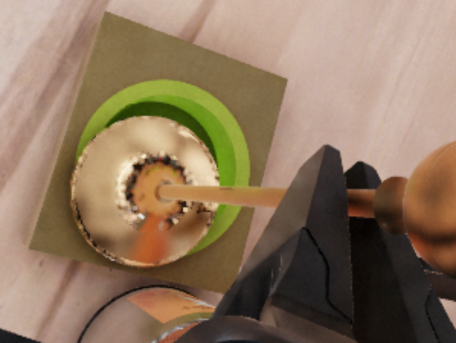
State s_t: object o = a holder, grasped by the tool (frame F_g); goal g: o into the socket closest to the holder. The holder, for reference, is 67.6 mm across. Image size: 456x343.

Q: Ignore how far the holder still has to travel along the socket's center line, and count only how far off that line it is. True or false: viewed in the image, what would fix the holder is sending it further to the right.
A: True
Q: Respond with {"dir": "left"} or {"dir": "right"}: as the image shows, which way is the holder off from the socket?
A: {"dir": "left"}
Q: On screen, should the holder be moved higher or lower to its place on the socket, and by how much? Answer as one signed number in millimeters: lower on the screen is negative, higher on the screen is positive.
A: +10 mm
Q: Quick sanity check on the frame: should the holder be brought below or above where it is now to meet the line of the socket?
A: Above
